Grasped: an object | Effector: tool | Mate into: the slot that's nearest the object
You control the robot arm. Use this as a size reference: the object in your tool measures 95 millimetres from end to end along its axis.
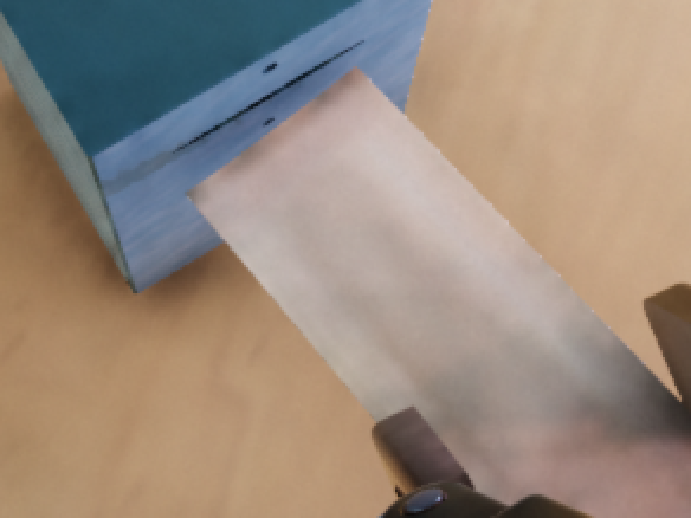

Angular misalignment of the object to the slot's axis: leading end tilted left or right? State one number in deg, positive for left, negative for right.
8

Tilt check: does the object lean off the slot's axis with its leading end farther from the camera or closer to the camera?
Farther
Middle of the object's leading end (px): [272, 129]
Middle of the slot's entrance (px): [269, 96]
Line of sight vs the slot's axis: 75°
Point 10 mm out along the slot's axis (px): [301, 146]
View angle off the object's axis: 64°
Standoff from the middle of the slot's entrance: 4.3 mm
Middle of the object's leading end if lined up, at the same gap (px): [283, 117]
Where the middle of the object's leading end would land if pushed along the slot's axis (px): [258, 108]
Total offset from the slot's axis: 3.7 mm
